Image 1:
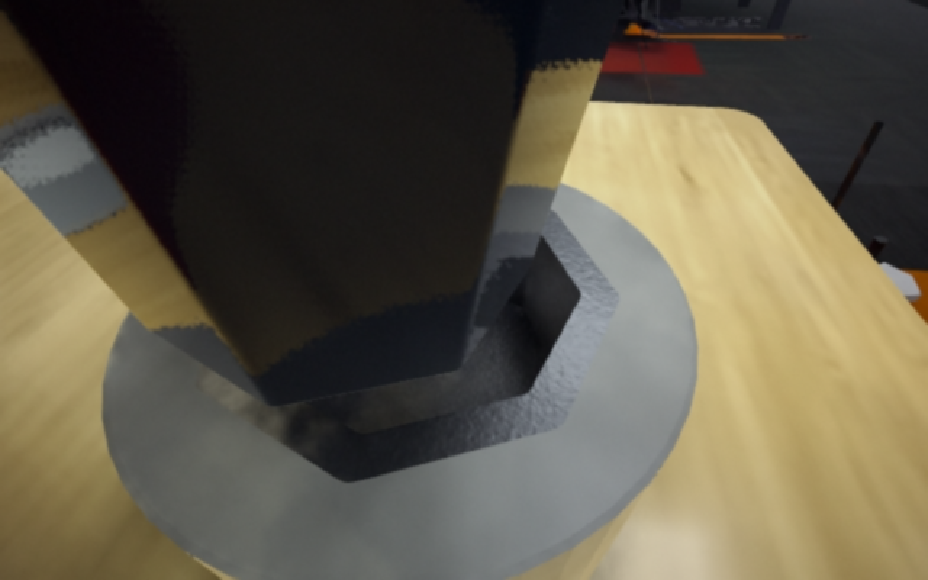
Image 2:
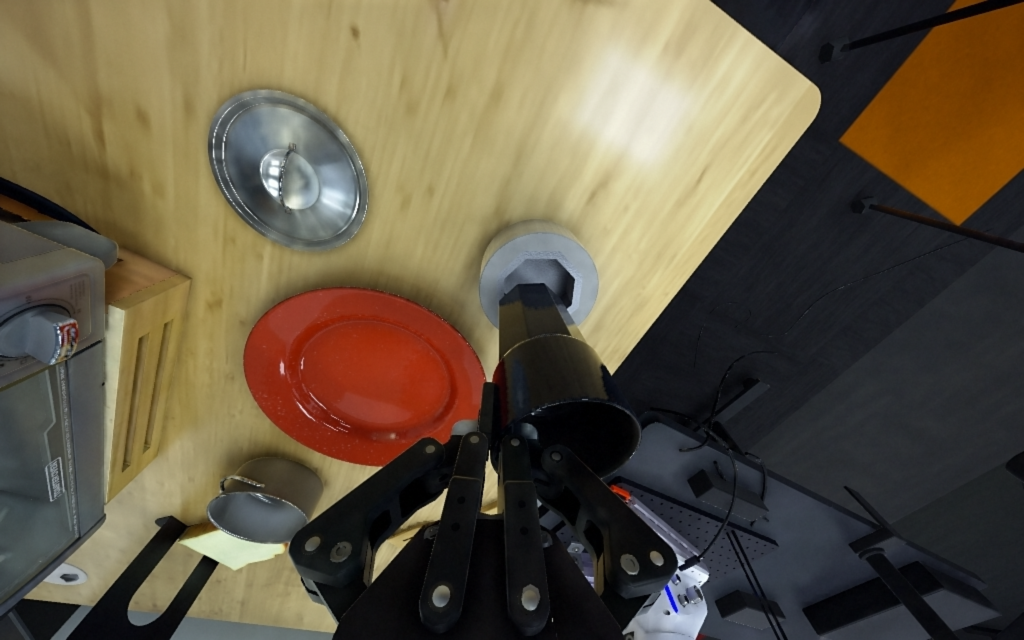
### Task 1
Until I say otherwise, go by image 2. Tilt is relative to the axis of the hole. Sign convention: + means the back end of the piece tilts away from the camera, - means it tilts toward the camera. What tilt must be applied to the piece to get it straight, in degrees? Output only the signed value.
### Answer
-5.6
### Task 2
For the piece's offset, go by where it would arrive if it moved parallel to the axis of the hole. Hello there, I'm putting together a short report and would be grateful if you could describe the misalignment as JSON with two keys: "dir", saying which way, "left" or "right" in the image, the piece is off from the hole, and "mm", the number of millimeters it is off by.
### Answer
{"dir": "left", "mm": 11.3}
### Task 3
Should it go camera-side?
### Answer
Yes.
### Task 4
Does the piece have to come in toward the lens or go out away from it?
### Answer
in
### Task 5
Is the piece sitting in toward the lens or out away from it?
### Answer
out
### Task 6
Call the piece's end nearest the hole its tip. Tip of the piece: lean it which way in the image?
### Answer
Right
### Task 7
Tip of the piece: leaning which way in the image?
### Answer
Left
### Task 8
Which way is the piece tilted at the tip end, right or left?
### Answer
Left
